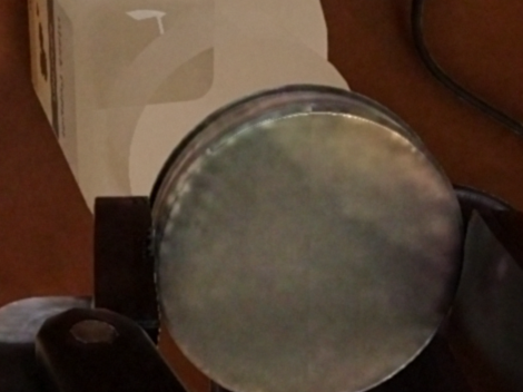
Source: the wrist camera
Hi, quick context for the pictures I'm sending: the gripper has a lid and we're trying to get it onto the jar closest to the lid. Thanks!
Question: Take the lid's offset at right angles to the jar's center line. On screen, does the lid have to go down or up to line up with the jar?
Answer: Up

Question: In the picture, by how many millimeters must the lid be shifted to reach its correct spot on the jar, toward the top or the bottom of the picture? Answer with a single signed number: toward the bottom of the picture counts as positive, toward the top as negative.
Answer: -4.7 mm

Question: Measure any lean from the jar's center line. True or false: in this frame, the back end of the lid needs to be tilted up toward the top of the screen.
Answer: False

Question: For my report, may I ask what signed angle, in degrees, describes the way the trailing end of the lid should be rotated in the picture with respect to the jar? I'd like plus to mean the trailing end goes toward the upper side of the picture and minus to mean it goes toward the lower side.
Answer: -7°

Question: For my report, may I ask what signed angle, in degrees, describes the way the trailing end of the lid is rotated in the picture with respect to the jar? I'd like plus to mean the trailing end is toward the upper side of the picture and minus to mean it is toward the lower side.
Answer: +7°

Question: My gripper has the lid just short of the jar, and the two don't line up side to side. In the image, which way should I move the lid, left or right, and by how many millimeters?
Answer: Left, 1.1 mm

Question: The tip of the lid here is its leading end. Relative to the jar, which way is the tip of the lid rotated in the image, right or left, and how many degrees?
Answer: Right, 9 degrees
